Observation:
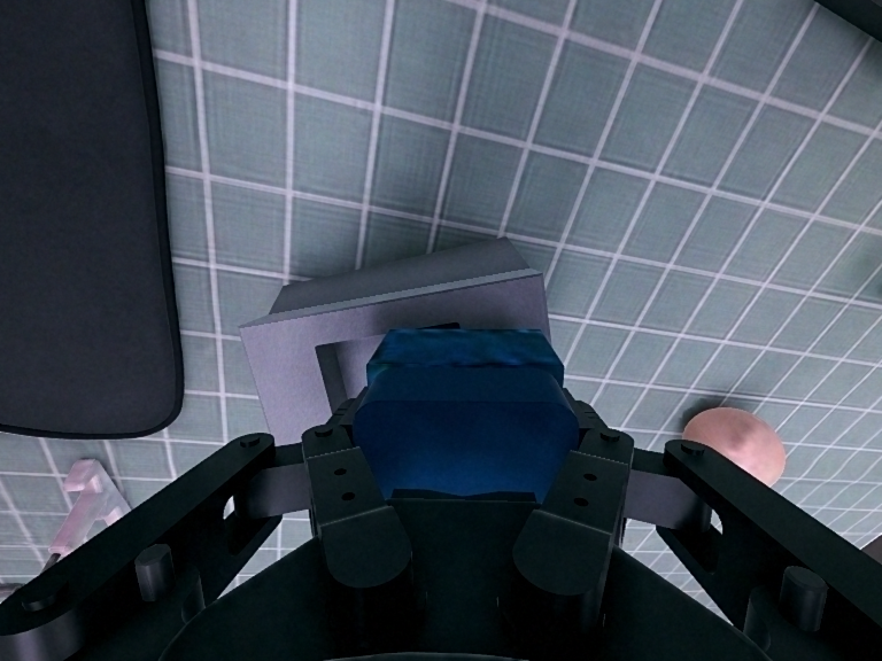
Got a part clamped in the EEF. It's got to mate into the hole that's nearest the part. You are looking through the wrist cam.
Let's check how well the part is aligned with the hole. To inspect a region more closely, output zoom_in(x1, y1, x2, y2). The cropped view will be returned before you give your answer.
zoom_in(150, 131, 680, 661)
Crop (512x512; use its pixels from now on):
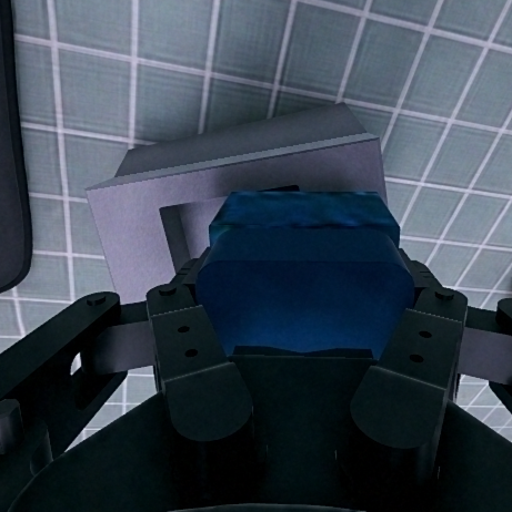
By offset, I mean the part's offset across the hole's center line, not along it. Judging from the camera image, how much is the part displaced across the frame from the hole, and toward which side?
27.2 mm toward the right
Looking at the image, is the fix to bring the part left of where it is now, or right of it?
The fix is to bring it left.
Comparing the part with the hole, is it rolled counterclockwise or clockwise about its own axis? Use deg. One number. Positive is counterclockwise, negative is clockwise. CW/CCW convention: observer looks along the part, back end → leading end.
-9.5
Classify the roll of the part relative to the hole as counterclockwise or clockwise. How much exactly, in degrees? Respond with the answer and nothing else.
clockwise, 9.5 deg
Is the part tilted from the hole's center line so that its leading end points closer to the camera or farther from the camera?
closer
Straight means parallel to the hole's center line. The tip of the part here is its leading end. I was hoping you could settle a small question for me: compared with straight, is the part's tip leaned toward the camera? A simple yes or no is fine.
Yes
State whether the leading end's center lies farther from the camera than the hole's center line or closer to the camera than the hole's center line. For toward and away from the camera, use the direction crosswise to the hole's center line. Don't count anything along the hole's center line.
closer
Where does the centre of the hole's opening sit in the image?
[241, 262]
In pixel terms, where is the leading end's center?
[303, 258]
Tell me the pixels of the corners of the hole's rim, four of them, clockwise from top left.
[158, 207], [298, 184], [321, 314], [190, 332]
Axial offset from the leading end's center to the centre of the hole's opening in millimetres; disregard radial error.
3.7 mm
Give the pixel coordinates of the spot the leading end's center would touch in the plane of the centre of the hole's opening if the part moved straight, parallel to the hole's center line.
[303, 255]
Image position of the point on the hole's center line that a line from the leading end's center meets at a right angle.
[240, 265]
